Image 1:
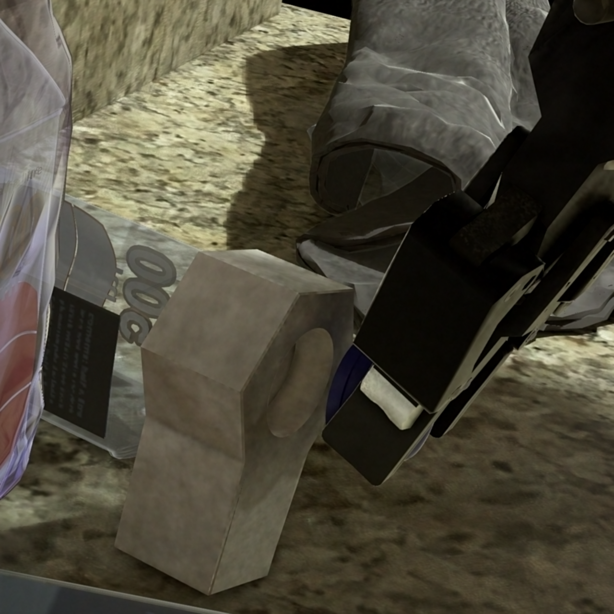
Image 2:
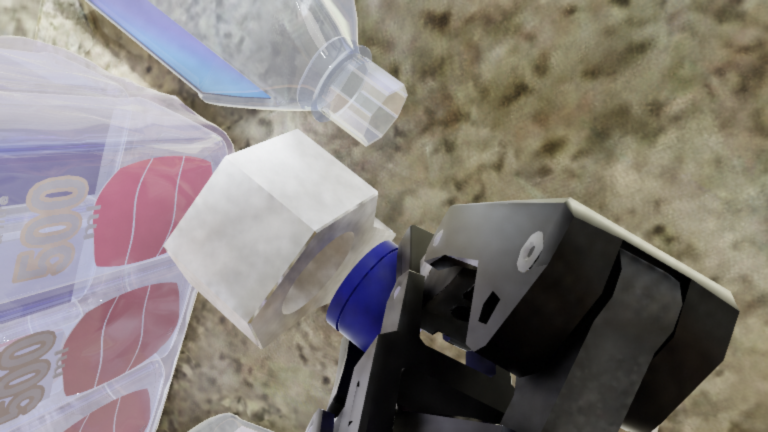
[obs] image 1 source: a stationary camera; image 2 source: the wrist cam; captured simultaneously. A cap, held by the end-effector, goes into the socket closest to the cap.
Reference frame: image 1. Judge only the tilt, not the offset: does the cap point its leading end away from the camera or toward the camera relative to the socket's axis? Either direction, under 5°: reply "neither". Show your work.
Leading end at [352, 389]
10 mm back along its center line: [383, 399]
If it were straight, that would be at [382, 402]
The difference has a component of 0.4 px away from the camera
At about 1.4 px/mm, that's 0.4 / 1.4 = 0.3 mm
Its tail end leans asin(0.3 / 10) = 2° that way, so its leading end points toward the camera
Answer: neither
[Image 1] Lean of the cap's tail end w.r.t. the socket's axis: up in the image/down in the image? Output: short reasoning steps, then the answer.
Leading end at [352, 389]
10 mm back along its center line: [383, 399]
If it were straight, that would be at [382, 402]
The difference has a component of 3.0 px up in the image
At about 3.54 px/mm, that's 3.0 / 3.54 = 0.8 mm
Its tail end leans asin(0.8 / 10) = 5° that way, so its leading end points down in the image
Answer: Up
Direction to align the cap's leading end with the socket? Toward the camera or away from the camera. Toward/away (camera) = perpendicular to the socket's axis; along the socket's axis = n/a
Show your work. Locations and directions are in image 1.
Image 1: leading end at [352, 389], socket at [300, 382]
Image 2: leading end at [361, 282], socket at [319, 273]
Let g be the gap along the axis, d the offset away from image 1's camera, and s the offset downward in image 1
s ≈ -4.3 mm
In image 1 it looks 14.3 mm out along the axis: 0.9 g + 0.44 d = 14.3
In image 2 it looks -6.1 mm across the axis (down is positive): -1.0 d - 0.01 s = -6.1
Solving: g = 12.9 mm, d = 6.1 mm
Answer: Toward
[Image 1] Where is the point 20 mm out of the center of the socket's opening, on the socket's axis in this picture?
[359, 408]
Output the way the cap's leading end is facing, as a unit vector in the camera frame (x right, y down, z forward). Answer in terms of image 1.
[-0.87, -0.27, 0.42]
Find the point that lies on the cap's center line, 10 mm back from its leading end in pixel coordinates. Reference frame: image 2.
[386, 301]
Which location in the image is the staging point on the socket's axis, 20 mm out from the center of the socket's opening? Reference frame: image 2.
[366, 313]
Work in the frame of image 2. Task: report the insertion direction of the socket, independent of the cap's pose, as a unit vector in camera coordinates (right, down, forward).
[-0.76, -0.61, 0.23]
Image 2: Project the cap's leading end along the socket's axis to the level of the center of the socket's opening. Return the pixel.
[329, 256]
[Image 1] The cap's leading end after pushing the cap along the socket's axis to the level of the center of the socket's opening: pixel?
[315, 373]
